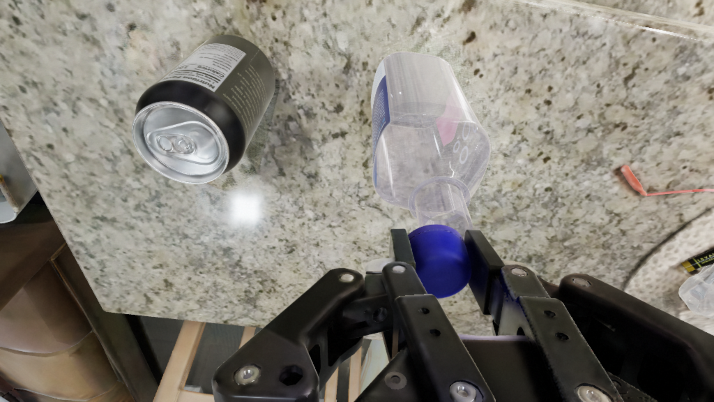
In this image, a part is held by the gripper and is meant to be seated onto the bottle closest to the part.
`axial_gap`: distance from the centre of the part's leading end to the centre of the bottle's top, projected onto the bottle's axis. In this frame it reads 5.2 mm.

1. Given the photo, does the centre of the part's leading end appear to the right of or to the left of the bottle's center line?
Left

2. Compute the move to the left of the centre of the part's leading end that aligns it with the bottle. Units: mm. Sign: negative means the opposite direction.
-8.2

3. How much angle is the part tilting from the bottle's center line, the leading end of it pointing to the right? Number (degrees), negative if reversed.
-2

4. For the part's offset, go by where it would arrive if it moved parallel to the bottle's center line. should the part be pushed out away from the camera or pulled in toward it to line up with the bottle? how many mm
pulled in toward the camera, 5.9 mm

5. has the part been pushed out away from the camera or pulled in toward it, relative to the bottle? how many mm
pushed out away from the camera, 5.9 mm

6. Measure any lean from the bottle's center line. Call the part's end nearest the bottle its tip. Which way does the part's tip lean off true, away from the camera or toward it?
Away

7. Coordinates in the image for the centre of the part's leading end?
(432, 248)

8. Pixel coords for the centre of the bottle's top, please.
(445, 229)

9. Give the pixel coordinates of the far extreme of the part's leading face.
(437, 270)

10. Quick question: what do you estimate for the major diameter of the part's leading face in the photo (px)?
64 px

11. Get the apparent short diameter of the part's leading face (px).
47 px

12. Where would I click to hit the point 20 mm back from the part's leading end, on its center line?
(439, 279)

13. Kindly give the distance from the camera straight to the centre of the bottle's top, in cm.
17.6 cm

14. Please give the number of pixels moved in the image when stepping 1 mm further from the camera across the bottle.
1.5

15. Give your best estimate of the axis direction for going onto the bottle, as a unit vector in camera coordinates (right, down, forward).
[0.02, -0.63, 0.77]

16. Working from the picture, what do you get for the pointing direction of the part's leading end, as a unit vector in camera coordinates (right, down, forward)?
[0.02, -0.56, 0.83]

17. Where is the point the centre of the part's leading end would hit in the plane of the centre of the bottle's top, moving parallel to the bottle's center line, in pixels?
(430, 241)
